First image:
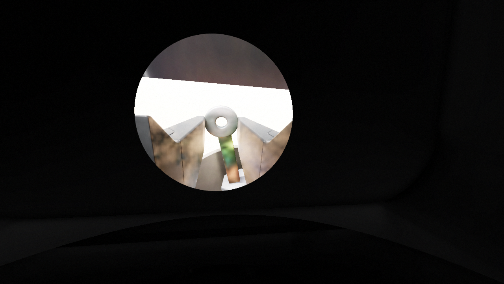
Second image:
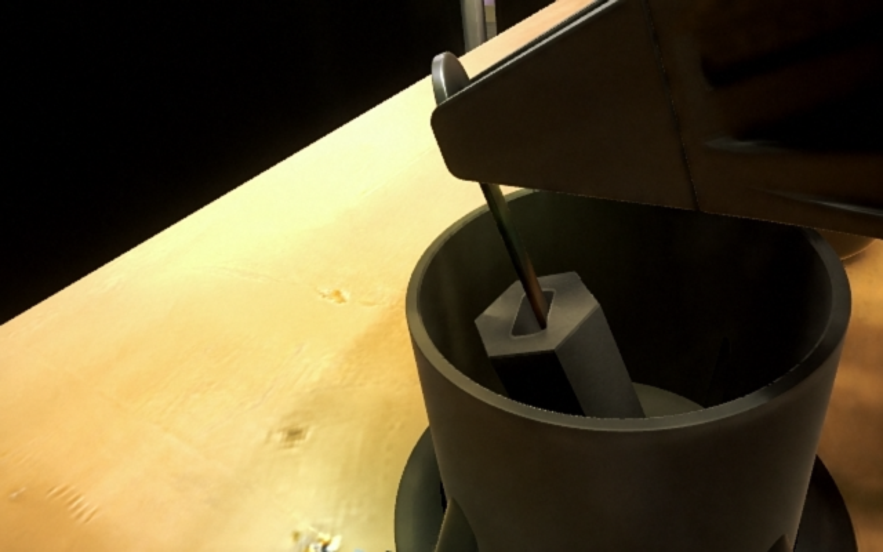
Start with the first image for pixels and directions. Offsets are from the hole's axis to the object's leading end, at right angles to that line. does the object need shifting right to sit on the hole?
yes
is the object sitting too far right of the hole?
no
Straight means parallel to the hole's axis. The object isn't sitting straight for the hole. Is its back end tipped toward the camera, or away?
Toward
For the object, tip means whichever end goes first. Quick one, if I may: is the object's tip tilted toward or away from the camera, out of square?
Away
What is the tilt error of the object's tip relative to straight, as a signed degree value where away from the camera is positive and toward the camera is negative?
+3.0°
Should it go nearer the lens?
No
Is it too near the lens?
Yes
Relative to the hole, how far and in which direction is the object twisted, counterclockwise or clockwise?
It's twisted 10.4° counterclockwise.
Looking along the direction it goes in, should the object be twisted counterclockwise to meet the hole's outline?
No.
